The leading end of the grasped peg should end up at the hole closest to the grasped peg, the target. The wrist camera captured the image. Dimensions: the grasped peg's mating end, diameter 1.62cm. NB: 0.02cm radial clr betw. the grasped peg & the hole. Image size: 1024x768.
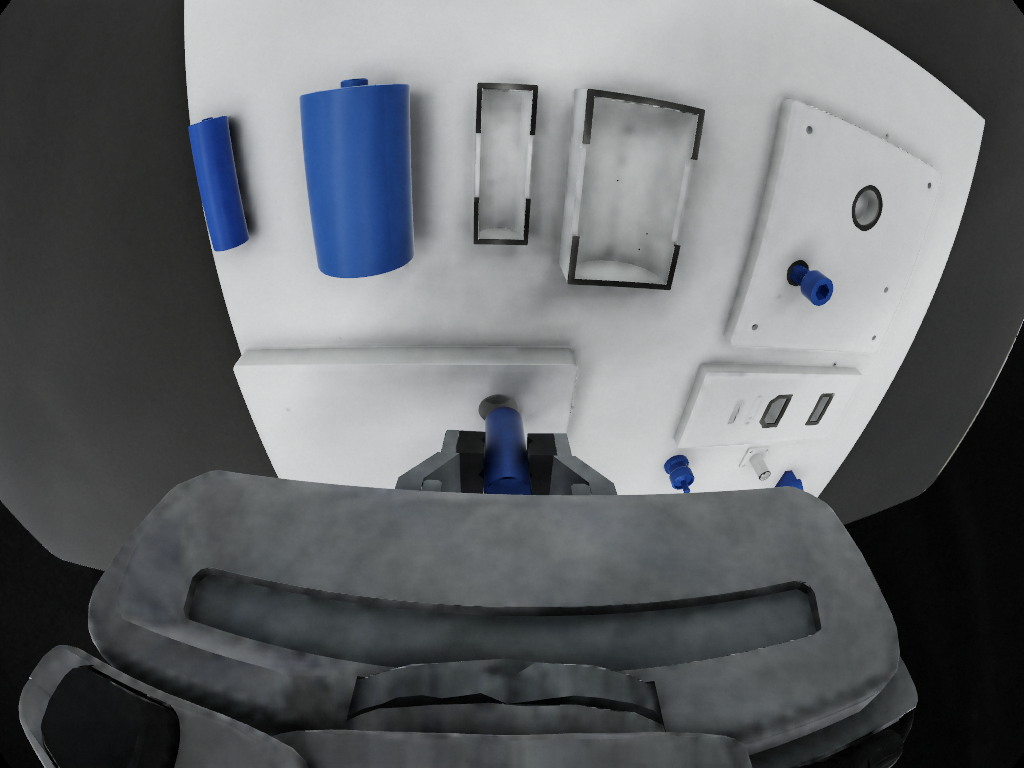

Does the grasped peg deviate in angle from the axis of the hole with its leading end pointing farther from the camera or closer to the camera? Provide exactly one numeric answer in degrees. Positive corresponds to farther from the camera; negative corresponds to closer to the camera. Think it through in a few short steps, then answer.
Leading end at (503, 422)
30 mm back along its center line: (505, 463)
If it were straight, that would be at (507, 476)
The difference has a component of 11.7 px closer to the camera
At about 1.74 px/mm, that's 11.7 / 1.74 = 6.7 mm
Its back end leans asin(6.7 / 30) = 13° that way, so its leading end points farther from the camera
Answer: 13

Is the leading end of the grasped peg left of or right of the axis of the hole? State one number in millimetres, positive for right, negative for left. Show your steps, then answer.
Leading end at (503, 422), hole at (498, 409)
Gap along the axis ≈ 4.0 mm
Pushed straight in, it lands at (503, 416)
Its miss has a component of 4.7 px right
Scale that way ≈ 2.31 px/mm
Offset = 4.7 / 2.31 = 2.0 mm
Answer: 2.0

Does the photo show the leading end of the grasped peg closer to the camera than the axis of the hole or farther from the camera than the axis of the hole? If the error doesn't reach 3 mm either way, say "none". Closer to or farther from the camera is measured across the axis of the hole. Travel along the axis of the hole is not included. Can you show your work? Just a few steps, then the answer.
Leading end at (503, 422), hole at (498, 409)
Gap along the axis ≈ 4.0 mm
Pushed straight in, it lands at (503, 416)
Its miss has a component of 6.9 px farther from the camera
Scale that way ≈ 1.73 px/mm
Offset = 6.9 / 1.73 = 4.0 mm
Answer: Farther
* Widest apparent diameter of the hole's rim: 39 px
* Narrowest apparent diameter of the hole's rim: 29 px
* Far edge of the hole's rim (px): (499, 424)
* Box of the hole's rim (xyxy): [478, 394, 517, 424]
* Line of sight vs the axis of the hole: 41 deg
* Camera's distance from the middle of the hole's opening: 18.7 cm
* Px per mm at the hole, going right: 2.3
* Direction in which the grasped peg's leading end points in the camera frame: [-0.04, -0.42, 0.91]
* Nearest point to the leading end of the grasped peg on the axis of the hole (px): (498, 416)
